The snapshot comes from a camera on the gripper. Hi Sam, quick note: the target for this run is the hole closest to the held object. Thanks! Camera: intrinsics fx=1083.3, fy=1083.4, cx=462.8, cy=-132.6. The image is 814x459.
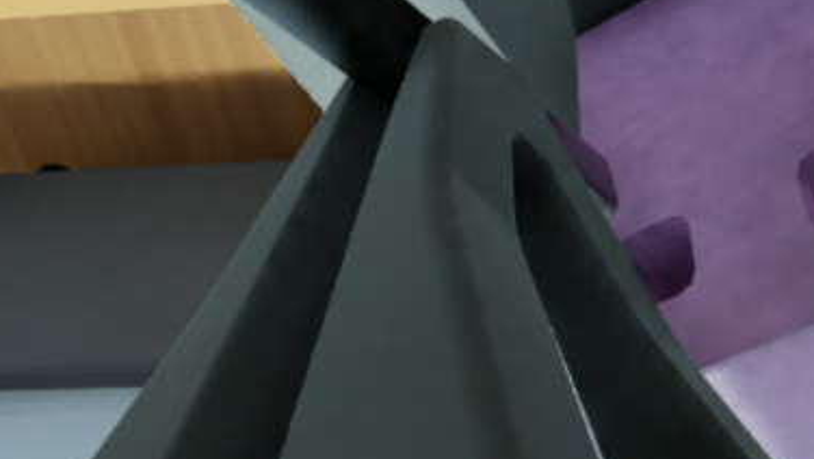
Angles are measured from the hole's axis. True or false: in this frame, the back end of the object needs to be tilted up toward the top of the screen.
True

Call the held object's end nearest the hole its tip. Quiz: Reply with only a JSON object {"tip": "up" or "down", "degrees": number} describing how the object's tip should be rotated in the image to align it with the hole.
{"tip": "down", "degrees": 5}

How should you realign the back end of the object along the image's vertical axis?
Tilt it up

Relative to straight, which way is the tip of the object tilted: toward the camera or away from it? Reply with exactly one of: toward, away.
away

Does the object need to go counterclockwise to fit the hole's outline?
No
